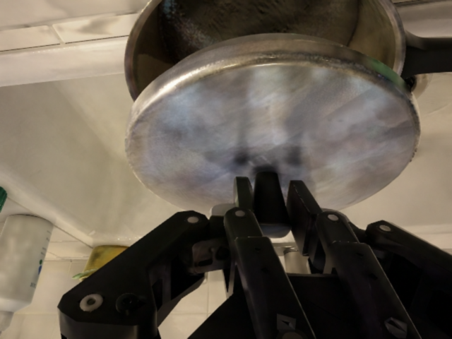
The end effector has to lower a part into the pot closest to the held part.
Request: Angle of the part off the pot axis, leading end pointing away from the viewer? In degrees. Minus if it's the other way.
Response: 1
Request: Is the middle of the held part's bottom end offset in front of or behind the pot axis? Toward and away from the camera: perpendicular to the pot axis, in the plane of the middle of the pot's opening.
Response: behind
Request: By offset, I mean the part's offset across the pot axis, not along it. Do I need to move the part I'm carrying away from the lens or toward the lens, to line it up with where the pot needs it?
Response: I need to move it toward the lens.
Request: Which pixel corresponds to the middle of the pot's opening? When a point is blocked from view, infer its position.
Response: [259, 92]
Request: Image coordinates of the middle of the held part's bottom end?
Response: [264, 136]
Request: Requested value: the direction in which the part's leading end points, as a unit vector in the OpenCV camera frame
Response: [0.02, -0.85, 0.53]
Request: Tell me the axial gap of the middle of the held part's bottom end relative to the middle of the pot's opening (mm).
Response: 25.1 mm
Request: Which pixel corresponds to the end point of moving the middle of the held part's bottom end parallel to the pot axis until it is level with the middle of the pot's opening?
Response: [262, 104]
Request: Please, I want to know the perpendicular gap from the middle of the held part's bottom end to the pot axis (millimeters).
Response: 11.2 mm
